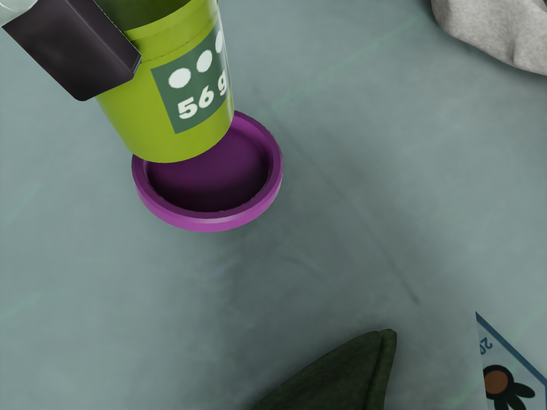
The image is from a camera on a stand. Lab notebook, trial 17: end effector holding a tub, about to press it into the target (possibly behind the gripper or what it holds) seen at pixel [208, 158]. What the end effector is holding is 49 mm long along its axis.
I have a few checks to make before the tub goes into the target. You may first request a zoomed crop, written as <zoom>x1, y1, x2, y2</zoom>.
<zoom>50, 0, 350, 300</zoom>
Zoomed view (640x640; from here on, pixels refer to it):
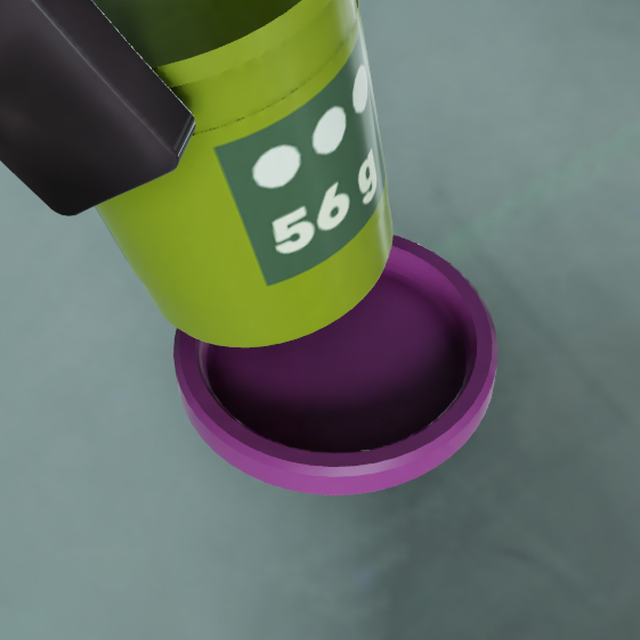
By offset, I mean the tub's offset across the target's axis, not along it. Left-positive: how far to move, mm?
-9.1 mm
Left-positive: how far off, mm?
9.1 mm
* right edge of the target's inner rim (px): (473, 333)
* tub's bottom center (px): (273, 258)
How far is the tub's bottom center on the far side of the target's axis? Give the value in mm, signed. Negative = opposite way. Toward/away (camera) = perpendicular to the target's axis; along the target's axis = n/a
5.7
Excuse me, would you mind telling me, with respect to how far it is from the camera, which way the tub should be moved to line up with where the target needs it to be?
Nearer the camera
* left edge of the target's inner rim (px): (197, 343)
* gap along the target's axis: 12.4 mm
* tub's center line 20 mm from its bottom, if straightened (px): (265, 159)
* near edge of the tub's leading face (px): (272, 349)
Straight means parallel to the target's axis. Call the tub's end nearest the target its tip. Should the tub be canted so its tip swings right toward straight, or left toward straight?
Left
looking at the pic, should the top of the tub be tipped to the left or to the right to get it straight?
right
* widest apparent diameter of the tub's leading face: 249 px
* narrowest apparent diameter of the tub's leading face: 162 px
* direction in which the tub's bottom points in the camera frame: [0.16, 0.62, 0.77]
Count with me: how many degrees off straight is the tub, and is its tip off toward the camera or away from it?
5 degrees, toward the camera.
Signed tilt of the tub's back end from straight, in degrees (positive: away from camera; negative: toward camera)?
+5°
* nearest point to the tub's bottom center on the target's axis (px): (336, 285)
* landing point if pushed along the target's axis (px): (277, 312)
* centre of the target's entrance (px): (337, 338)
